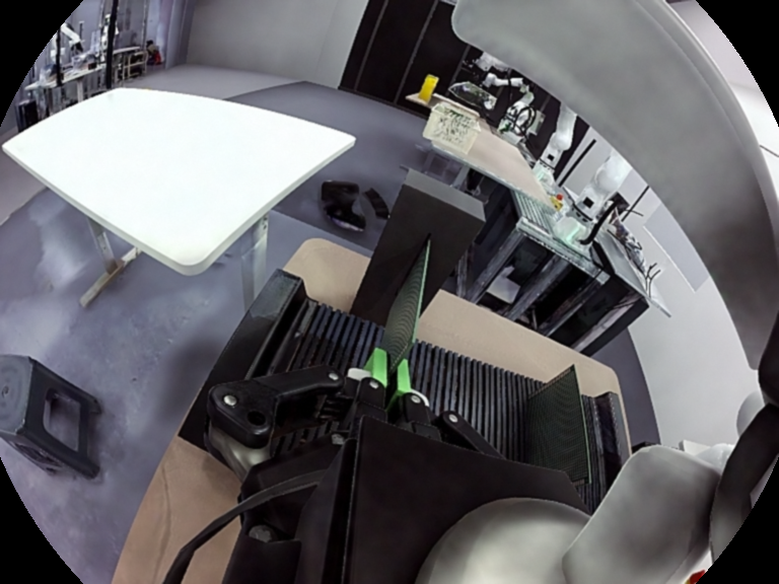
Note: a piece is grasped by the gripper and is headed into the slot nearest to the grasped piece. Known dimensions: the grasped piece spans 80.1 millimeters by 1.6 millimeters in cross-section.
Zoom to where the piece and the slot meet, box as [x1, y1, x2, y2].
[220, 180, 460, 420]
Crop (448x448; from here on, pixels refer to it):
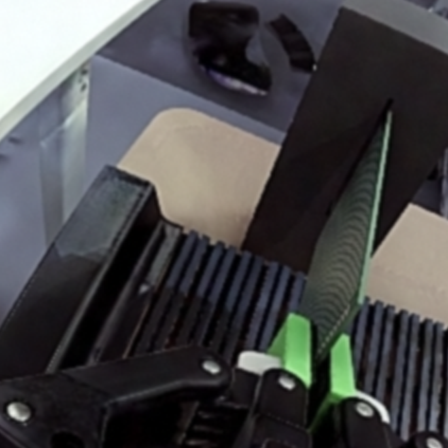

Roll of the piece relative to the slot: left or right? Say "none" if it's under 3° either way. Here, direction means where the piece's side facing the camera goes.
none

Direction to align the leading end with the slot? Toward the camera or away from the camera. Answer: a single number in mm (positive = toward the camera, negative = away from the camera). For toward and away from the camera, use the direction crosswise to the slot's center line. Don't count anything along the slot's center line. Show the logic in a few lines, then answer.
Leading end at x=352, y=180, slot at x=356, y=162
Gap along the axis ≈ 11.4 mm
Pushed straight in, it lands at x=355, y=165
Its miss has a component of 3.0 px away from the camera
Scale that way ≈ 1.61 px/mm
Offset = 3.0 / 1.61 = 1.9 mm
Final answer: 1.9

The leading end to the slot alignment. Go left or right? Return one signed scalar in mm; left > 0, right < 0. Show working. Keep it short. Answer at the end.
Leading end at x=352, y=180, slot at x=356, y=162
Gap along the axis ≈ 11.4 mm
Pushed straight in, it lands at x=355, y=165
Its miss has a component of 0.1 px left
Scale that way ≈ 2.06 px/mm
Offset = 0.1 / 2.06 = 0.0 mm
Final answer: 0.0

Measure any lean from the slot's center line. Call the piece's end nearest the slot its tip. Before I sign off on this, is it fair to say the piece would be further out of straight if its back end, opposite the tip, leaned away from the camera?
No

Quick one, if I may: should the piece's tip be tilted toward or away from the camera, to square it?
Toward
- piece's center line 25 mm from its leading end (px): x=345, y=209
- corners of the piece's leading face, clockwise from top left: x=388, y=110, x=391, y=112, x=320, y=240, x=317, y=239
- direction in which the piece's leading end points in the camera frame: [0.18, -0.55, 0.82]
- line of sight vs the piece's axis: 31°
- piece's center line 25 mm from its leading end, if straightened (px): x=343, y=217
